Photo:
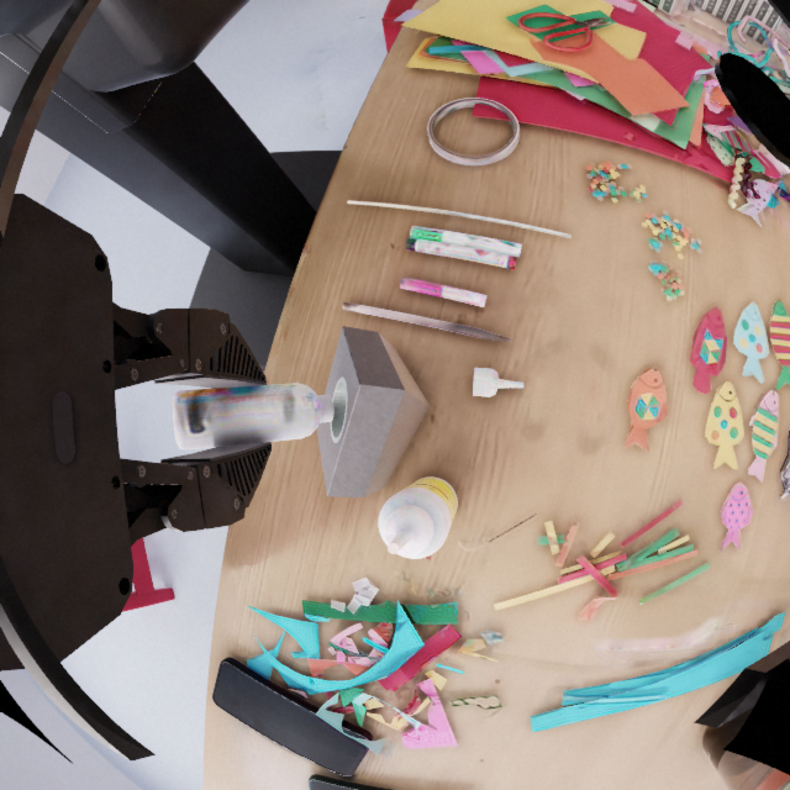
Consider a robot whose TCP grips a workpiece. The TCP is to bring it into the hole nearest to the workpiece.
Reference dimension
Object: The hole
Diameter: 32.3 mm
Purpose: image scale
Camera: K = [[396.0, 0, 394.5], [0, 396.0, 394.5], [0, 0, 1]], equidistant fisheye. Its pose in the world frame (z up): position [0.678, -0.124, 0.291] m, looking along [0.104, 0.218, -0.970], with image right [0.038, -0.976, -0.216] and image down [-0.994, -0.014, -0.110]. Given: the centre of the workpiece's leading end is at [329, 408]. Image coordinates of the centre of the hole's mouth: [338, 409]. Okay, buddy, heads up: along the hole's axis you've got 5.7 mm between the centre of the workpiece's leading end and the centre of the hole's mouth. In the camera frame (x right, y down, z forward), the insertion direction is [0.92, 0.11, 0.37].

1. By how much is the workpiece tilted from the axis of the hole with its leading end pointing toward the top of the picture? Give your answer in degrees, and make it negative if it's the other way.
10
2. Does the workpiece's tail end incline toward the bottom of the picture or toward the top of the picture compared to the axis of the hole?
down
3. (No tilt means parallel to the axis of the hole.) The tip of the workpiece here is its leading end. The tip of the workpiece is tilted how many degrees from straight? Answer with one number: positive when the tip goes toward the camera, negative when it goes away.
-6°
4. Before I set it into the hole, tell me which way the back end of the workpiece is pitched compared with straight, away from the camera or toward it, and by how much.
Toward the camera by 6°
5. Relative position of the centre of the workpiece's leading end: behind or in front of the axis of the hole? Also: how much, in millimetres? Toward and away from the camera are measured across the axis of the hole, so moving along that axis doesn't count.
Unclear from this view: probably between 11.0 mm in front and 2.0 mm behind. A closer look or another angle would help.
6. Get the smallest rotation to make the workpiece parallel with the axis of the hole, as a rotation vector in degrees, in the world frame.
[-5, 6, -9]
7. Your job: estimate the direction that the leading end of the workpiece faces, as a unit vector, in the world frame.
[0.15, -0.76, -0.64]
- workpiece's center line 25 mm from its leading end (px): [286, 411]
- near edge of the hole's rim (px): [345, 410]
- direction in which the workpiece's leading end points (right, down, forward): [0.88, -0.07, 0.47]
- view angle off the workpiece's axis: 72°
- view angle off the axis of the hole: 76°
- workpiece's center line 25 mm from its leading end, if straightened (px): [286, 403]
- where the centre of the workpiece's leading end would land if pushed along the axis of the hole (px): [339, 409]
